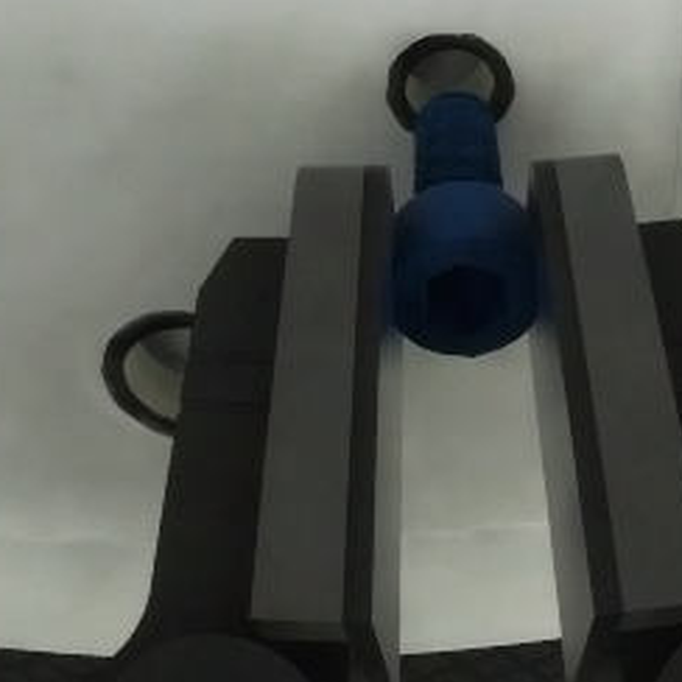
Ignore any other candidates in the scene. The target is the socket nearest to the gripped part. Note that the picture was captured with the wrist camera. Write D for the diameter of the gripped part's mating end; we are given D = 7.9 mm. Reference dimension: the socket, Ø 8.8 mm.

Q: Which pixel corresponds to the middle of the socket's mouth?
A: [450, 89]
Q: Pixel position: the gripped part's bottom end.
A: [454, 123]
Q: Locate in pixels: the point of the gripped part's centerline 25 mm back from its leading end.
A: [463, 278]
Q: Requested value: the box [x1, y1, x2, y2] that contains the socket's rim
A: [405, 49, 494, 127]
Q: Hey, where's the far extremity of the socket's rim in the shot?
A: [457, 127]
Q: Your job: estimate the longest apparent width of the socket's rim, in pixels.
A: 90 px
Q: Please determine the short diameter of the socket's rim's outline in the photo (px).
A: 77 px
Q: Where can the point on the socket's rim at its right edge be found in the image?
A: [494, 81]
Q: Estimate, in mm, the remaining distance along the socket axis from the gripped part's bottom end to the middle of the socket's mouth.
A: 2 mm
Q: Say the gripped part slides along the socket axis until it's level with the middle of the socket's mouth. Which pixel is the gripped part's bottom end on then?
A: [452, 113]
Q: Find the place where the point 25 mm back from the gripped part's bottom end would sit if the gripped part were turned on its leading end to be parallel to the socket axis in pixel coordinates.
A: [484, 280]
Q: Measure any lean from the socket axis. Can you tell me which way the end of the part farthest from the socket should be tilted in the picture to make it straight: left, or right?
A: Right
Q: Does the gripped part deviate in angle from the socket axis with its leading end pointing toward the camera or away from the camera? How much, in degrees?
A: Away, 1°
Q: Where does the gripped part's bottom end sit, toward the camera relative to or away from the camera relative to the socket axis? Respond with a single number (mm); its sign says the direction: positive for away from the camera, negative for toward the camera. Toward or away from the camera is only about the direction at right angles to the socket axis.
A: +3
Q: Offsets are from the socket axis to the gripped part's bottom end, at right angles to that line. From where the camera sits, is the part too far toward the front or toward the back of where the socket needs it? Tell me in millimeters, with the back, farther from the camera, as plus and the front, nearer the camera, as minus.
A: +3 mm
